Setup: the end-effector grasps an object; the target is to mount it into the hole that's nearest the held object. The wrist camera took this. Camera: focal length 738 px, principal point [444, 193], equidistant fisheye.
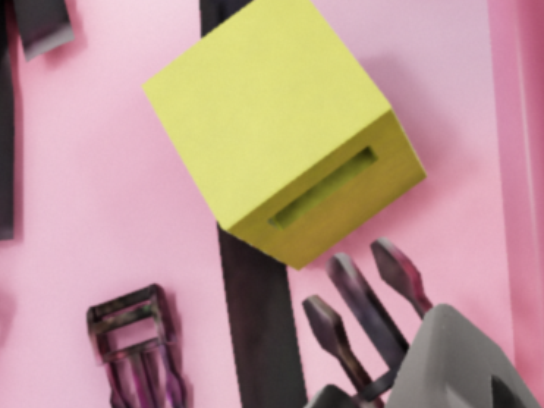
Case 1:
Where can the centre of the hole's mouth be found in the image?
[323, 189]
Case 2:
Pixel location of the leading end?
[334, 257]
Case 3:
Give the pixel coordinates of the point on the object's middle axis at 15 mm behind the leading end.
[384, 334]
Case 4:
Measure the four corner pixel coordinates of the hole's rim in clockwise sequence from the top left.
[265, 221], [369, 144], [379, 158], [280, 231]
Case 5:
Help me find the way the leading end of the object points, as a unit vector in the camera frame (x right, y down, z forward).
[-0.56, -0.79, 0.24]
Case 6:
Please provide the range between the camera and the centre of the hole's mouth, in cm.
14.7 cm
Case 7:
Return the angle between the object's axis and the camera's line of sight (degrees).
76°
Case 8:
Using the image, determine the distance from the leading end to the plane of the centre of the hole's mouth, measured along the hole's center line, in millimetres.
19.5 mm
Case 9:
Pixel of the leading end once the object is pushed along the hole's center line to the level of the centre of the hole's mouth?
[275, 168]
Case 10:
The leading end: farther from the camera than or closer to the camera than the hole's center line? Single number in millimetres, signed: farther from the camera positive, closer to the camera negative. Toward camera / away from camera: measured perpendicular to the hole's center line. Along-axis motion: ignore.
-19.6
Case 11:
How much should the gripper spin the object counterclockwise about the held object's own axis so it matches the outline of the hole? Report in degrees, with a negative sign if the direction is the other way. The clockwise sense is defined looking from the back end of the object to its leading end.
-21
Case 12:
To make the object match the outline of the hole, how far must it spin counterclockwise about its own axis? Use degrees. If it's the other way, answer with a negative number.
-21
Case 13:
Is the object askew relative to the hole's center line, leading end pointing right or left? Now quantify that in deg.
Right, 1°
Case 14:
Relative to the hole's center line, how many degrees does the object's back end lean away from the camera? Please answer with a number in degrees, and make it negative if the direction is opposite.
4
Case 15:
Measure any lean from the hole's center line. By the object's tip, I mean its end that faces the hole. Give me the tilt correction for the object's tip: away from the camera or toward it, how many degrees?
Away from the camera, 4°
